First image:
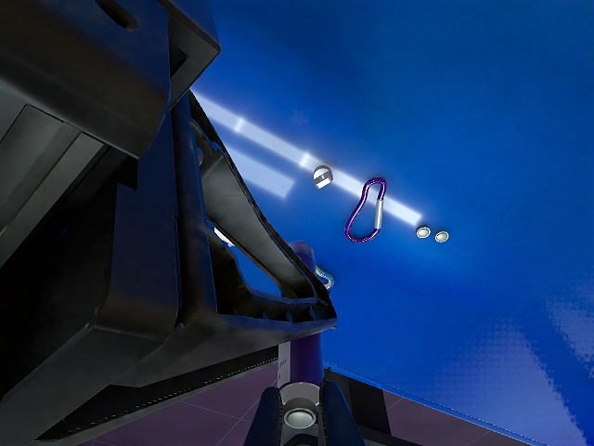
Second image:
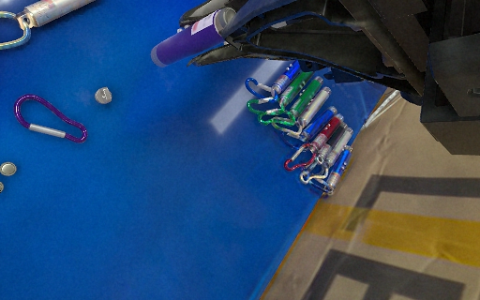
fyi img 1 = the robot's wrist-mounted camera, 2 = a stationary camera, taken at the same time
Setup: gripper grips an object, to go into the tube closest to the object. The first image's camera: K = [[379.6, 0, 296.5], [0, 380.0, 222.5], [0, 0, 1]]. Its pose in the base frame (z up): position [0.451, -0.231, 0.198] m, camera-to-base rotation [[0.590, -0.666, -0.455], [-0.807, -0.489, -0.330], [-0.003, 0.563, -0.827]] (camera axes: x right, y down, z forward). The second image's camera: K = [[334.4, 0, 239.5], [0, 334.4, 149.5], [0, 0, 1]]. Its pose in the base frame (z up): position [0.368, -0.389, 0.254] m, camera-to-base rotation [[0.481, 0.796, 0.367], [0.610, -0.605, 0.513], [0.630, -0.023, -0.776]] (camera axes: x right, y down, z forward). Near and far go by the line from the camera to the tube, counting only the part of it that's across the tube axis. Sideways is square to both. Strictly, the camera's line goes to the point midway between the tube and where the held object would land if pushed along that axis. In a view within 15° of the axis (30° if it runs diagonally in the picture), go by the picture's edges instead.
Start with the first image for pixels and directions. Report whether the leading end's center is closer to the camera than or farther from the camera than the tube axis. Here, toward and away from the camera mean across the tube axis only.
farther
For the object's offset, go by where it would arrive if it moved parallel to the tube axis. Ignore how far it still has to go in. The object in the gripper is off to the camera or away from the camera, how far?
Away from the camera, 1.7 mm.
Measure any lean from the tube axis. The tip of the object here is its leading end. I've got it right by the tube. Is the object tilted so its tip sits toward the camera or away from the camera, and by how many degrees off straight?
Tip away from the camera, 6°
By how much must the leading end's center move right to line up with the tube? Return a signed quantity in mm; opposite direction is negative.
0.5
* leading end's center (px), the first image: (299, 407)
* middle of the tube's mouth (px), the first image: (301, 395)
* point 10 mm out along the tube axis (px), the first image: (301, 434)
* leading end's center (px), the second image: (225, 19)
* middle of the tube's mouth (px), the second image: (225, 24)
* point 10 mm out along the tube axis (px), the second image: (240, 16)
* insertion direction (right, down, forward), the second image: [-0.63, 0.02, 0.78]
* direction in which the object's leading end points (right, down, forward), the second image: [-0.71, -0.02, 0.71]
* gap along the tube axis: 2.4 mm
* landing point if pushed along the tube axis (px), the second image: (222, 21)
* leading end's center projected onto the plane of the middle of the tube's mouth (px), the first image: (299, 399)
